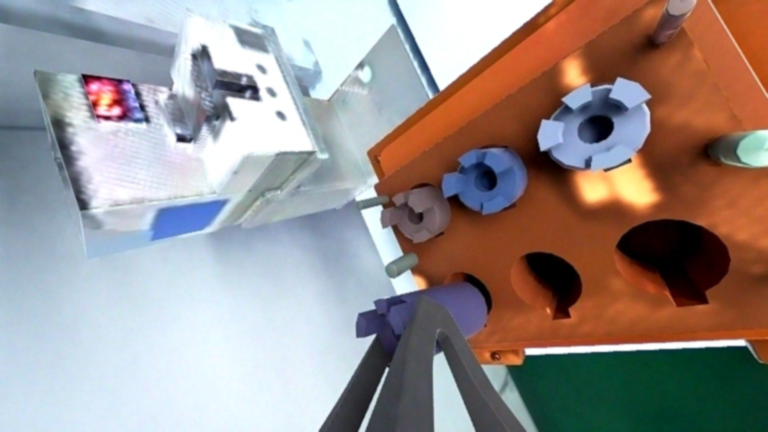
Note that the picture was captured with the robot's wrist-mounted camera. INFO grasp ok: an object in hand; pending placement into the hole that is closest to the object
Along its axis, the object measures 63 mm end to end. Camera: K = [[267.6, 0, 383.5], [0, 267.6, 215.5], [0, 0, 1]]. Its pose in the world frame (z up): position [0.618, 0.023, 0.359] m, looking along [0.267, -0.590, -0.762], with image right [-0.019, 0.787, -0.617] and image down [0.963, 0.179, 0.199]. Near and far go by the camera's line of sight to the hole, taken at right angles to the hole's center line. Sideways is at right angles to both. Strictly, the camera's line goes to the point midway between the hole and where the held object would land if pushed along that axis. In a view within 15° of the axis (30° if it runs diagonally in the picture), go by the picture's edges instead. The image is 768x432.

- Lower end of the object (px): [462, 306]
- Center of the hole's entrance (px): [467, 300]
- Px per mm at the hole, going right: 1.9
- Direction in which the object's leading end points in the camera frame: [0.72, 0.04, 0.69]
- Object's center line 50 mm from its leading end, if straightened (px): [414, 362]
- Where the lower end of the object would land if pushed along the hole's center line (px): [467, 301]

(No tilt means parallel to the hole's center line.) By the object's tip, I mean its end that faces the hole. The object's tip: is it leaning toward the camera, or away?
away

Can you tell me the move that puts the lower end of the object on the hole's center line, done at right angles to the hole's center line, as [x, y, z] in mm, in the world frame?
[-0.5, -0.2, 0.0]

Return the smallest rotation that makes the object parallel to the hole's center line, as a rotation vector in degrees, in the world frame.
[-10, 12, 0]

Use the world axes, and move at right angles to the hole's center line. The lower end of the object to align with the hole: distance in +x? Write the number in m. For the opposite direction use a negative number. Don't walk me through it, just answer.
-0.0005

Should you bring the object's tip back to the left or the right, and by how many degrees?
The left, 14°

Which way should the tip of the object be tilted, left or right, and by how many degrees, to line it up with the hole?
Left, 14 degrees

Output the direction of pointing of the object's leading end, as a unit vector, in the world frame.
[0.21, 0.17, -0.96]
